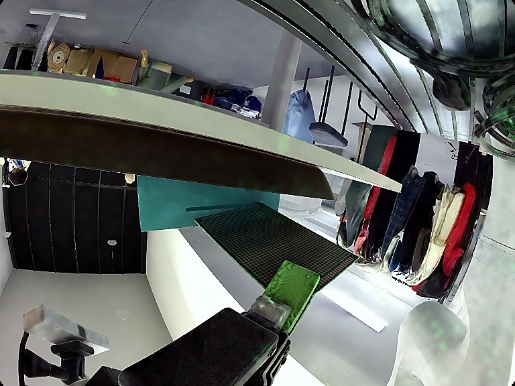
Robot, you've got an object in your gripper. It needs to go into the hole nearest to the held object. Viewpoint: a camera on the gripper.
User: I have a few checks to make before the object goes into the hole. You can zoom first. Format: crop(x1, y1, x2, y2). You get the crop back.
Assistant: crop(120, 140, 350, 370)
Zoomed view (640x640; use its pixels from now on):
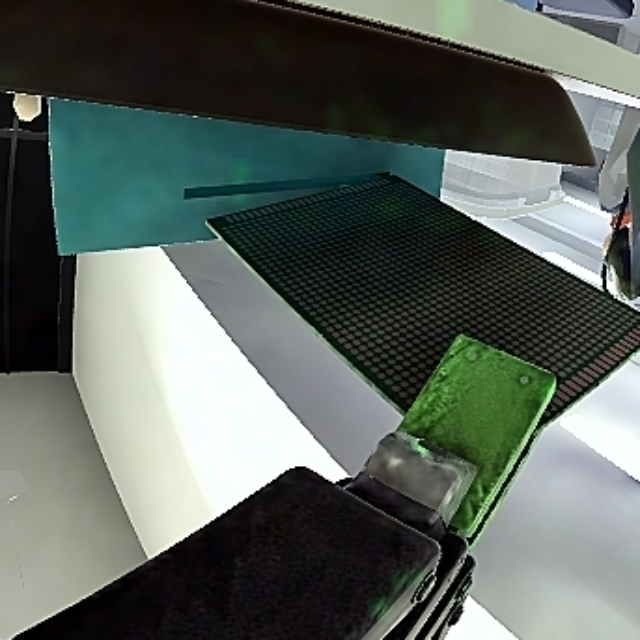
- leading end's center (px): (308, 197)
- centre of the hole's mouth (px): (294, 184)
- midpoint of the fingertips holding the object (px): (505, 378)
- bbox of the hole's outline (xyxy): [183, 171, 390, 199]
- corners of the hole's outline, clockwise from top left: (183, 188), (390, 171), (389, 181), (183, 199)
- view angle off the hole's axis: 29.7 degrees
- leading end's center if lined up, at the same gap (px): (304, 192)
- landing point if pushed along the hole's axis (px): (298, 189)
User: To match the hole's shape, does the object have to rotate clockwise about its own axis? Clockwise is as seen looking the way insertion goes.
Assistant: yes
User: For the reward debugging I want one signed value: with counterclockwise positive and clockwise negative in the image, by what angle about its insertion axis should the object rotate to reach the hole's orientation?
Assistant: -3.9°
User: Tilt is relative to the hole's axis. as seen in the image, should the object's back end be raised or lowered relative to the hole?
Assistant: it should be raised.
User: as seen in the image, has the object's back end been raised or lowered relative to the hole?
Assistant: it's been lowered.
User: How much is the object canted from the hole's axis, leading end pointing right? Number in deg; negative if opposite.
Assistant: -8.1
